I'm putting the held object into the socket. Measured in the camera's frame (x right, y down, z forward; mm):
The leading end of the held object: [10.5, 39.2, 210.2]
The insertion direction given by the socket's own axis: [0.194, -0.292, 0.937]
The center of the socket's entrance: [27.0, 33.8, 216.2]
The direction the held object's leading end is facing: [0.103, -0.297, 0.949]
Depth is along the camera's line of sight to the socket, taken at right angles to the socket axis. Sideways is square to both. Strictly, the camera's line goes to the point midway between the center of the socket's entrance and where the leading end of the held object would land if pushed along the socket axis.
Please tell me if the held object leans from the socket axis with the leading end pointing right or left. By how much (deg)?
Left, 5°

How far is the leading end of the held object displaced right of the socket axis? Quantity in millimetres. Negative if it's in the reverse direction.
-14

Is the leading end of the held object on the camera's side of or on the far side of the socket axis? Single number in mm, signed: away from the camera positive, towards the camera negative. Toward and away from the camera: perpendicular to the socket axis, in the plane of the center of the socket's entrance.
6
